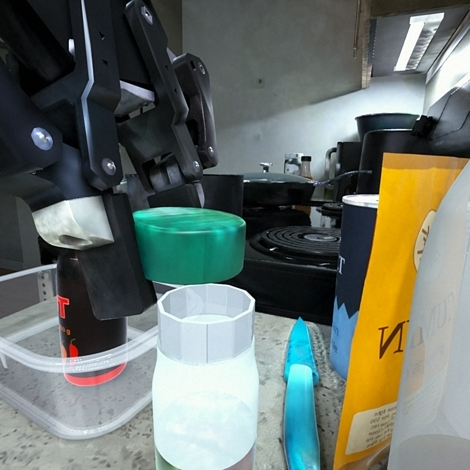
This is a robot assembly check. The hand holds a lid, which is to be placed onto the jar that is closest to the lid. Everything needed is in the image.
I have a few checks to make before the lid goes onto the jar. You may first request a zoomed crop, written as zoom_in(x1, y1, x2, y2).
zoom_in(70, 150, 310, 390)
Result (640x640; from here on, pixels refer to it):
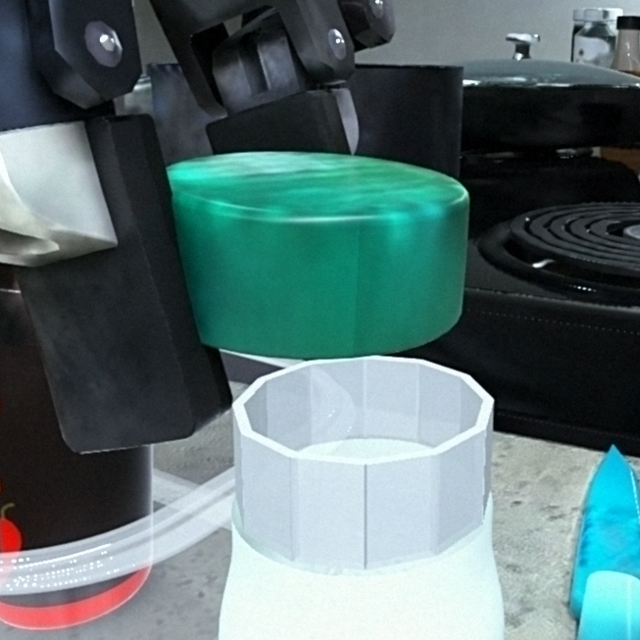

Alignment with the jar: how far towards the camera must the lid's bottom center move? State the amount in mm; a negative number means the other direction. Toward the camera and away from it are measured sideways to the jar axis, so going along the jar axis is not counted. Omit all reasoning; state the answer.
2.5

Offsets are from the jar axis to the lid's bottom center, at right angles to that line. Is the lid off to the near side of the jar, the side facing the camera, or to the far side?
far

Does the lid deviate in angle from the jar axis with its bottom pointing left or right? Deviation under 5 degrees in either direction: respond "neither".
neither

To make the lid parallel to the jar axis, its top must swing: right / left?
left

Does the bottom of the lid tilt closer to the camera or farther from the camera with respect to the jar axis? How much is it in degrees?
2 degrees farther

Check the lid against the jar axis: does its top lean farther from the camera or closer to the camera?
closer

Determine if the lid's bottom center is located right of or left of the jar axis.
left
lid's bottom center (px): [310, 302]
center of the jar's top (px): [364, 401]
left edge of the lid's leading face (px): [153, 296]
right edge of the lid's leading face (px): [460, 307]
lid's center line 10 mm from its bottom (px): [314, 232]
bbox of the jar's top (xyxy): [232, 355, 492, 463]
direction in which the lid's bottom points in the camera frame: [-0.08, 0.97, 0.23]
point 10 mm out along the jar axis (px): [365, 333]
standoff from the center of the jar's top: 13.9 mm
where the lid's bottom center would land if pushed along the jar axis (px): [311, 396]
